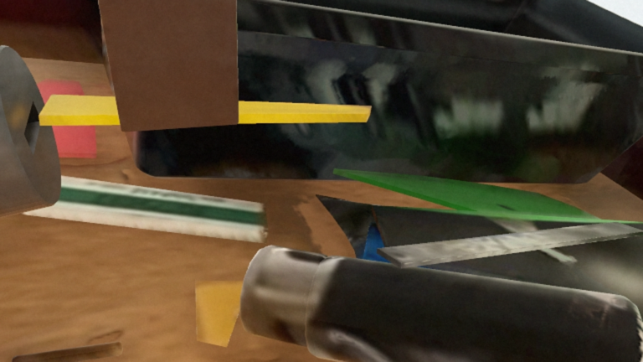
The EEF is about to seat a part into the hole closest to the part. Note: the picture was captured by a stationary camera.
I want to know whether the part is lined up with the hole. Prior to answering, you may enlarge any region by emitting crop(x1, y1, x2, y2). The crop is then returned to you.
crop(0, 50, 160, 210)
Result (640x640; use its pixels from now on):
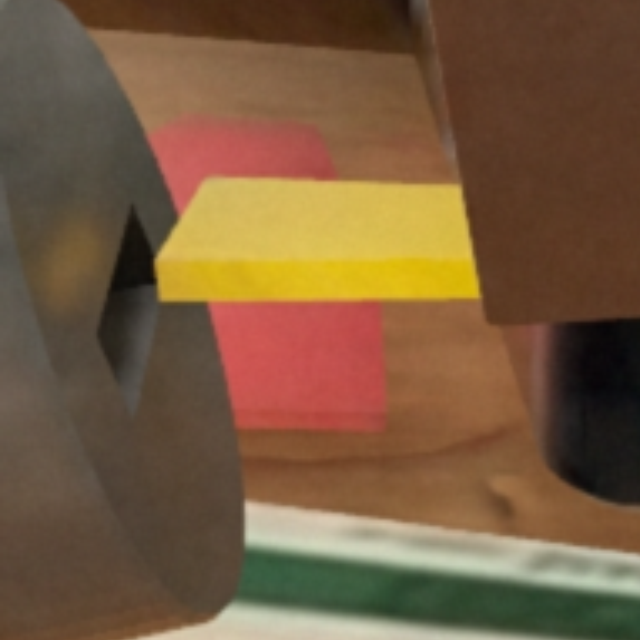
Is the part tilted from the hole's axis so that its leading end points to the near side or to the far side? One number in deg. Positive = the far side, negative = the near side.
0
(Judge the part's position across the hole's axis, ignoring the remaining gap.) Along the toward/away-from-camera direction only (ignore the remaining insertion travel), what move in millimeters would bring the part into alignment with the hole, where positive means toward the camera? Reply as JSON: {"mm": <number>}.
{"mm": -1.5}
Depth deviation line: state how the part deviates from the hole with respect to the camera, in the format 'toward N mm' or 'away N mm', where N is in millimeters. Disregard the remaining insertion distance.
toward 1.5 mm
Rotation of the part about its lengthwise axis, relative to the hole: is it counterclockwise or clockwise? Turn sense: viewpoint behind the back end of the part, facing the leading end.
clockwise
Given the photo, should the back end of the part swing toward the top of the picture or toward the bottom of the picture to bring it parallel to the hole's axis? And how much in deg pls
up, 13°
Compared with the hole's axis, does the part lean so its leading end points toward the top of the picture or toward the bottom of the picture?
up
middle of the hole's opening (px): (133, 307)
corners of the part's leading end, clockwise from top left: (204, 176), (209, 213), (160, 301), (154, 260)
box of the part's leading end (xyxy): [154, 176, 209, 301]
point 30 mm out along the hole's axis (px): (627, 206)
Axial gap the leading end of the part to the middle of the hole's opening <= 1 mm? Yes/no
no
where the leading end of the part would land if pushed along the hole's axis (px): (109, 250)
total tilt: 13°
